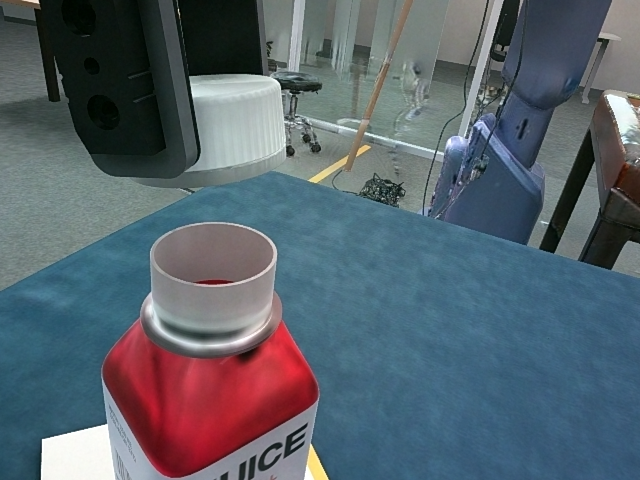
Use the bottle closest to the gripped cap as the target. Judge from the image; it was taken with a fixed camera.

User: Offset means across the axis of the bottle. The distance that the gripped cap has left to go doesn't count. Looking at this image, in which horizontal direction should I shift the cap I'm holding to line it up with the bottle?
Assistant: To the right.

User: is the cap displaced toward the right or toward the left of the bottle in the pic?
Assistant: toward the left

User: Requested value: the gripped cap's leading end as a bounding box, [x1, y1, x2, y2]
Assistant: [127, 141, 286, 188]

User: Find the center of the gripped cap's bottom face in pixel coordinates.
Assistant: (208, 162)

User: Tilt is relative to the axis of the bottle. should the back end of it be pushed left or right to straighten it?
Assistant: right

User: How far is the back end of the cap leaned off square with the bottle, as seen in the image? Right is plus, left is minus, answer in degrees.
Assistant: -9°

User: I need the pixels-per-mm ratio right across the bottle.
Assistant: 3.7

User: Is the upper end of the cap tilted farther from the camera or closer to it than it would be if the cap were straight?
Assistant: farther

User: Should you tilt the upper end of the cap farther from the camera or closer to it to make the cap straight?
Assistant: closer

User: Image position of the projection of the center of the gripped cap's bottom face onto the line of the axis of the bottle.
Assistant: (216, 171)

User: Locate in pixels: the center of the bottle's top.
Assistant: (215, 250)

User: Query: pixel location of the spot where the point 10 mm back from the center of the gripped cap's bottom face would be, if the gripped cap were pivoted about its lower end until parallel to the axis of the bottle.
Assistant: (209, 125)

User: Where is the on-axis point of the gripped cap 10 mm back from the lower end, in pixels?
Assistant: (203, 124)

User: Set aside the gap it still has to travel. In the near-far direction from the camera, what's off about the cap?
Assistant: It's too far from the camera.

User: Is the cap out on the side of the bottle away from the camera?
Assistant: Yes

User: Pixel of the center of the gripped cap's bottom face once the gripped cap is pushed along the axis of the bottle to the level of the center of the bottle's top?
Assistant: (208, 239)

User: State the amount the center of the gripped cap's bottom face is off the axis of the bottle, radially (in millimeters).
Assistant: 6.5 mm

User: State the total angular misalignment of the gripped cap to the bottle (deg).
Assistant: 10 deg
